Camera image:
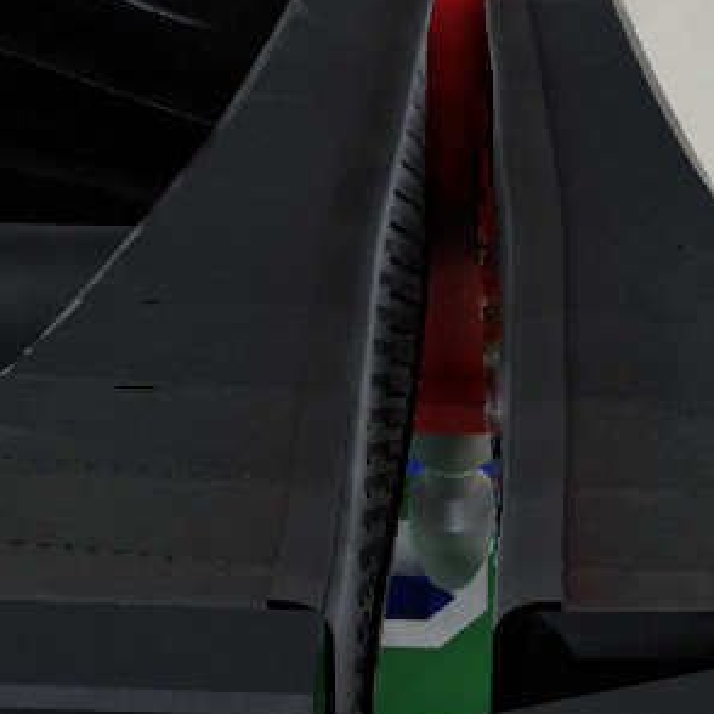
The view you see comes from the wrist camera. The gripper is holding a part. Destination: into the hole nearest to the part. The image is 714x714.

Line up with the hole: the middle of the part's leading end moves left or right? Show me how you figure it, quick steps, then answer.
Leading end at [451, 574], hole at [408, 582]
Gap along the axis ≈ 2.7 mm
Pushed straight in, it lands at [450, 602]
Its miss has a component of 42.6 px right
Scale that way ≈ 14.33 px/mm
Offset = 42.6 / 14.33 = 3.0 mm
=> left

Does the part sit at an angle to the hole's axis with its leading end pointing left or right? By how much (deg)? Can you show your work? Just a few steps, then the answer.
Leading end at [451, 574]
30 mm back along its center line: [454, 237]
If it were straight, that would be at [458, 234]
The difference has a component of 3.4 px left
At about 15.63 px/mm, that's 3.4 / 15.63 = 0.2 mm
Its rear end leans asin(0.2 / 30) = 0° that way
=> 0°

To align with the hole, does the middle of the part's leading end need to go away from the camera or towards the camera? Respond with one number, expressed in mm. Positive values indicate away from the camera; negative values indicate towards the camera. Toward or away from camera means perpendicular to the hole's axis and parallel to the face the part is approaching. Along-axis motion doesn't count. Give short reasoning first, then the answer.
Leading end at [451, 574], hole at [408, 582]
Gap along the axis ≈ 2.7 mm
Pushed straight in, it lands at [450, 602]
Its miss has a component of 19.7 px towards the camera
Scale that way ≈ 11.7 px/mm
Offset = 19.7 / 11.7 = 1.7 mm
=> +1.7

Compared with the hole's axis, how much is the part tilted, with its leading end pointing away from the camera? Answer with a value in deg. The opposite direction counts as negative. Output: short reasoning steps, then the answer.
If it were straight, the part would be seen about 42° from end-on
It's seen about 41° from end-on
Its rear end leans 42 - 41 = 1° towards the camera, so its leading end points away from the camera
=> +1

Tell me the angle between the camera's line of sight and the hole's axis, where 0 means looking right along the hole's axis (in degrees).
42°

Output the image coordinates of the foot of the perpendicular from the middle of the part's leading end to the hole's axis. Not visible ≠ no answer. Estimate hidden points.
[408, 554]
